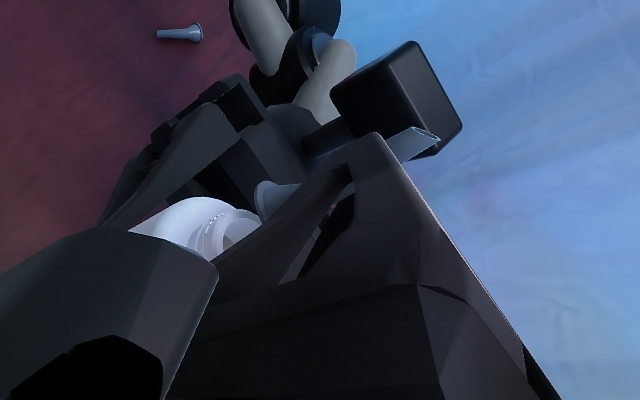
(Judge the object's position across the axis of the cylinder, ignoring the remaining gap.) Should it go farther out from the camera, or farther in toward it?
Farther in toward the camera, 7.9 mm.

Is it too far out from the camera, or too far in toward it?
Too far out from the camera, 7.9 mm.

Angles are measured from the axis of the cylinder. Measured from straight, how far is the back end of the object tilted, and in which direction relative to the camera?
14°, away from the camera

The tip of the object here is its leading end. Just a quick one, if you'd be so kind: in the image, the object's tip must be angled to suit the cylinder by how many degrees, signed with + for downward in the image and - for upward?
-6°

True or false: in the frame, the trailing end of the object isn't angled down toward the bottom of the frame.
True

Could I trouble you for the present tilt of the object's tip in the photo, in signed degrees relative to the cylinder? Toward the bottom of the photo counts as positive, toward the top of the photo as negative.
+6°

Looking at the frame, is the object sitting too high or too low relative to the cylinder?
Too high

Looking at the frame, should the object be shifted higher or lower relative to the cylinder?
Lower
